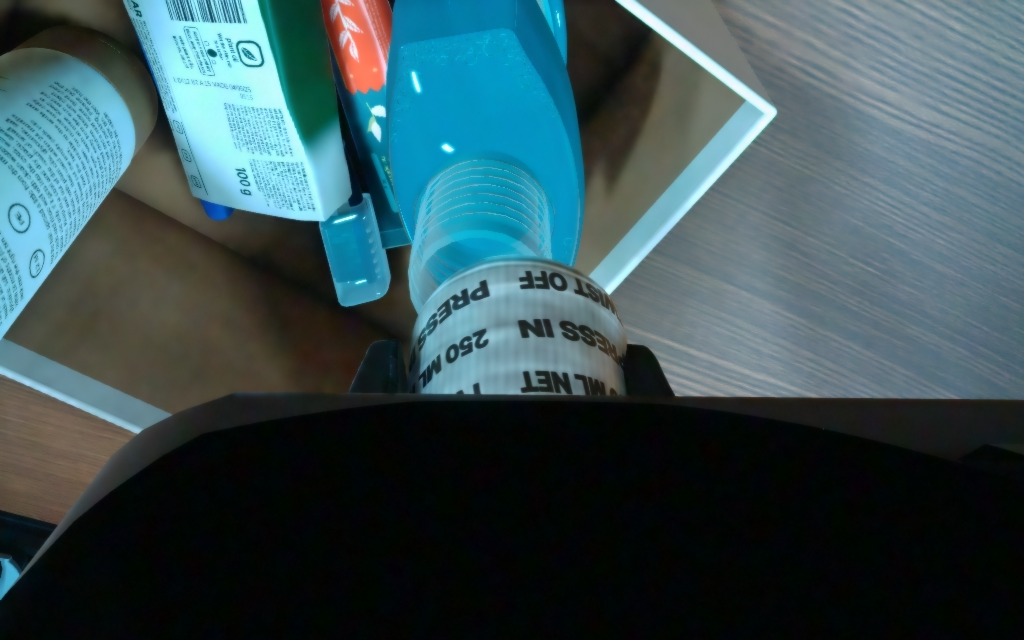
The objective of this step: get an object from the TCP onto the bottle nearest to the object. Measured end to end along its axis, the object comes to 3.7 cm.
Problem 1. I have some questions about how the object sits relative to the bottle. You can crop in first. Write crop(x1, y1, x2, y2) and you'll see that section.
crop(340, 210, 680, 550)
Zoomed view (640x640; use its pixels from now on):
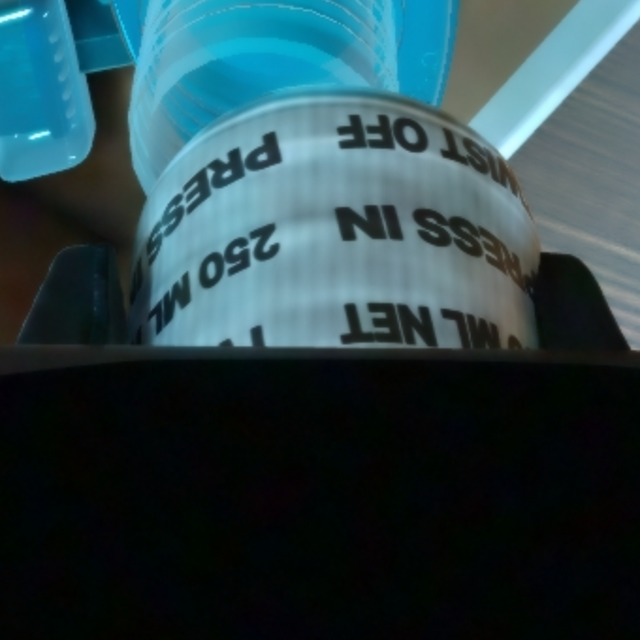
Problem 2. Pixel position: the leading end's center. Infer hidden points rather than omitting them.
[335, 222]
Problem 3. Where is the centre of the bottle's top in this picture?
[262, 151]
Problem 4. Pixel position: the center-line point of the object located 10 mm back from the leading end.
[335, 307]
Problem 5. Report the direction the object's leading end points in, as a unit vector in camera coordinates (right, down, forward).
[0.00, -0.67, 0.75]
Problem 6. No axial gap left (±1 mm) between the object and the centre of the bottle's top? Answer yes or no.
No
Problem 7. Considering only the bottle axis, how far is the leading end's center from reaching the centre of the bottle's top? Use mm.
10.5 mm
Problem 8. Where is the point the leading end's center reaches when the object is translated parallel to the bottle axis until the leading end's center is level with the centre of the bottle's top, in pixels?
[336, 150]
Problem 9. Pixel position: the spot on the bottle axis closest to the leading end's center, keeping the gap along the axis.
[257, 223]
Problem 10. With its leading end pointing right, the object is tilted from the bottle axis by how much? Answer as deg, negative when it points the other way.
-1
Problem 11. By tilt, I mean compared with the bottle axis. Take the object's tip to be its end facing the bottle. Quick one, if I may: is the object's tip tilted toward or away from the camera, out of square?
Toward
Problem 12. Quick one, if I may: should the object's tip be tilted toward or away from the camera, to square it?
Away
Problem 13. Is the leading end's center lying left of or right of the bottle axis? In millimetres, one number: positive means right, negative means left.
6.5
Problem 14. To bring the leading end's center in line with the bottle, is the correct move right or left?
Left
